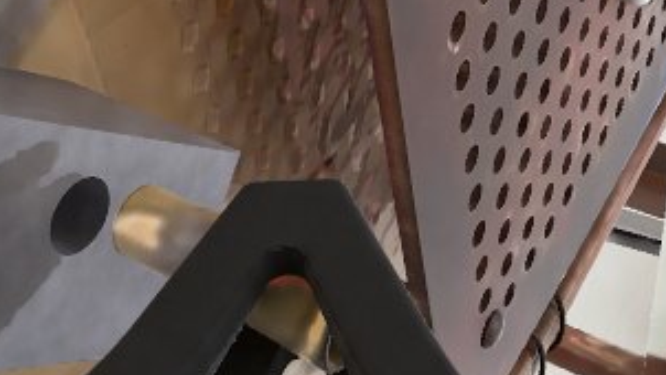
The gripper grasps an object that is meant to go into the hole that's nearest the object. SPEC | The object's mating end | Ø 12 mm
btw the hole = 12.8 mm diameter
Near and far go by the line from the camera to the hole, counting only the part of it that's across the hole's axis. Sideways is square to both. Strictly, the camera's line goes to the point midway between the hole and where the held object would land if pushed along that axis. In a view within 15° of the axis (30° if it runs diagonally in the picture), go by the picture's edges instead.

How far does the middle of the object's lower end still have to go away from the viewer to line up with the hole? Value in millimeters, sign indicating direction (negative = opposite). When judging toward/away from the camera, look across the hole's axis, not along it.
1.7
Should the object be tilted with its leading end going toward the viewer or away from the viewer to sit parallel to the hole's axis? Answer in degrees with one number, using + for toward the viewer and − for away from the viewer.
-1
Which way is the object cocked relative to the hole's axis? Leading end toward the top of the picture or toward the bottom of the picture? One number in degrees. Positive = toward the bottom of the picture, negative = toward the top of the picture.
-1
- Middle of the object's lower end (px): x=135, y=218
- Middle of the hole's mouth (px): x=80, y=216
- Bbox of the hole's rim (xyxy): [49, 176, 109, 255]
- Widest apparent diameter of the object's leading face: 77 px
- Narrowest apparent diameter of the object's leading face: 41 px
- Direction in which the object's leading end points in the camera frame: [-0.81, -0.30, 0.51]
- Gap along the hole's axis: 10.4 mm
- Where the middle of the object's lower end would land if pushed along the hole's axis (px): x=84, y=193
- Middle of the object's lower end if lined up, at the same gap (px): x=130, y=241
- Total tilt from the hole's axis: 1°
